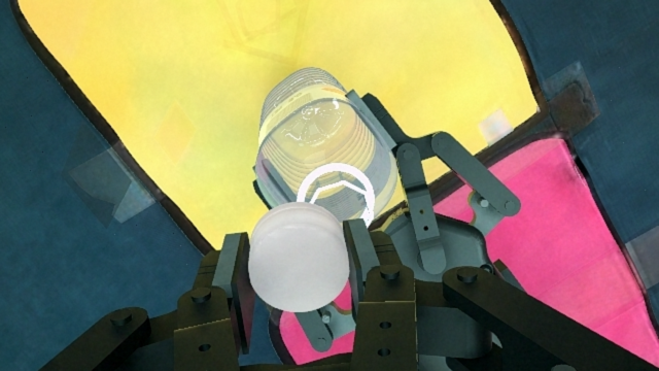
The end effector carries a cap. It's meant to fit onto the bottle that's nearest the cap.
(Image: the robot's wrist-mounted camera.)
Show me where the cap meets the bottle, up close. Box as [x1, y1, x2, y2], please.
[200, 80, 460, 340]
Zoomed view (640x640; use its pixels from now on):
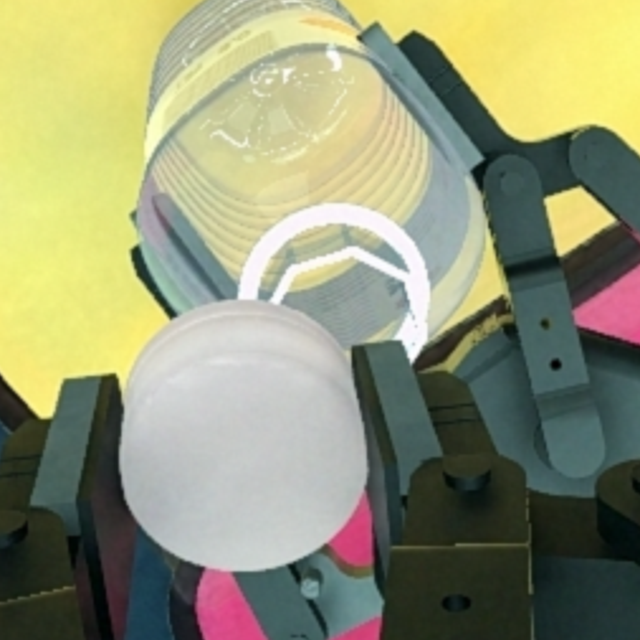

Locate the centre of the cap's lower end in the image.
(241, 405)

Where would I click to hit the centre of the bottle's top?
(344, 329)

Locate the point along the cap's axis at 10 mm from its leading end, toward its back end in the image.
(243, 442)

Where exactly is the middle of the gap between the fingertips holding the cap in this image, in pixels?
(243, 446)

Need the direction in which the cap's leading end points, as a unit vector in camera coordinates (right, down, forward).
[-0.07, -0.39, 0.92]

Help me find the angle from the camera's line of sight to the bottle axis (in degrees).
21

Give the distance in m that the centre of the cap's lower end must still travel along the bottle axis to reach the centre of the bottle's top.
0.027 m

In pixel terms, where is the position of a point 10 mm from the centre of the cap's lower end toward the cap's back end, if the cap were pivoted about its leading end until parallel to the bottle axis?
(245, 436)

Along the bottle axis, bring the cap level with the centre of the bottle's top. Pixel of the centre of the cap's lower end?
(233, 337)

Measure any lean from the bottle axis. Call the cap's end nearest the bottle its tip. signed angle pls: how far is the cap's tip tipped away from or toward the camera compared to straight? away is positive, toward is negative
-5°

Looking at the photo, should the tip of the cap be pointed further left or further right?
It should be pointed further left.

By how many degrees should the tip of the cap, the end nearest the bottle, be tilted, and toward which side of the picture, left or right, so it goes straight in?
2° to the left

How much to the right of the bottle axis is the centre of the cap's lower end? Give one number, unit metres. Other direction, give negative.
-0.017

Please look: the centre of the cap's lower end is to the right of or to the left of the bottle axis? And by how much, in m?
0.017 m left
